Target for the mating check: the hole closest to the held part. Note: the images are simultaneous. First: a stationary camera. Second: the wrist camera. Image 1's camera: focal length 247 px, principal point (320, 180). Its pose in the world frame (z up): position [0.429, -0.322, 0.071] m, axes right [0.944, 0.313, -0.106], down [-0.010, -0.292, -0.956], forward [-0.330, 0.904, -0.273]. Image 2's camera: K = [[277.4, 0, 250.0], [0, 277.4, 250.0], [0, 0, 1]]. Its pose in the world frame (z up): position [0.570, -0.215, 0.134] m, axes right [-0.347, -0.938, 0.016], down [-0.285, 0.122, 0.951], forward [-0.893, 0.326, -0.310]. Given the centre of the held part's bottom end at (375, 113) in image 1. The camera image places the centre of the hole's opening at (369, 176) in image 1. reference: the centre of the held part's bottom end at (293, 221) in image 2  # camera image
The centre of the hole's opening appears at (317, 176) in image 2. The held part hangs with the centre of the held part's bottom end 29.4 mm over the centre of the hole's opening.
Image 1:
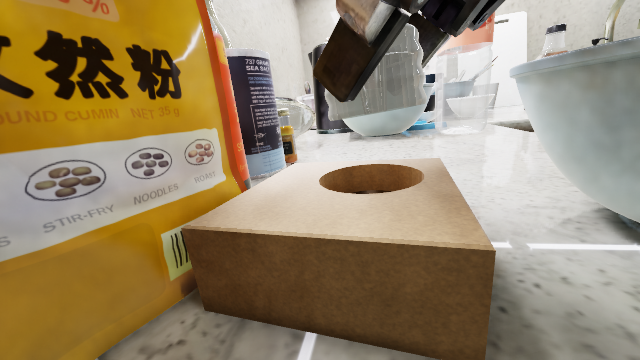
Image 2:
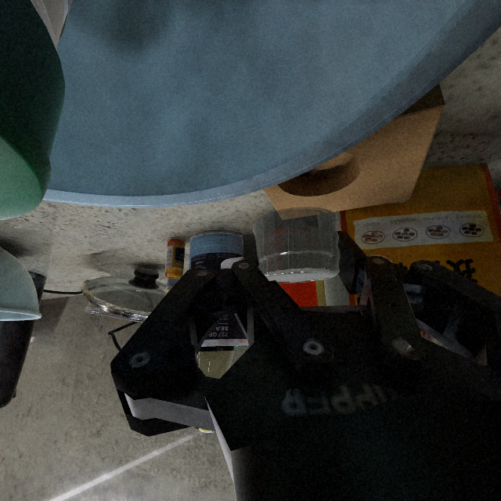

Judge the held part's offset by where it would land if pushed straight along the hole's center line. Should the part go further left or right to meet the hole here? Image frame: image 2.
right
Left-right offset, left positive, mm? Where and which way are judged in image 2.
17 mm
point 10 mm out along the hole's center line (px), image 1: (368, 156)
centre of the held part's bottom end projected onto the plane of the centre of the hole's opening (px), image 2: (290, 180)
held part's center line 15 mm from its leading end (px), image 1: (371, 83)
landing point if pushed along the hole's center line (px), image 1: (377, 167)
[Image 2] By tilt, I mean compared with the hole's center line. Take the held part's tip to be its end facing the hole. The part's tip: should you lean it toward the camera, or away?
away
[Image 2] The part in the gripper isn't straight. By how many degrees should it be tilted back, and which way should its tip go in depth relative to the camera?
5°, tip away from the camera
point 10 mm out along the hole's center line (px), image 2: (318, 190)
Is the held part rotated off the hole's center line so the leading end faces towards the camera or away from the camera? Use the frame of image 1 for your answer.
towards
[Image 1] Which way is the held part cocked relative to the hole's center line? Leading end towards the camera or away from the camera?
towards
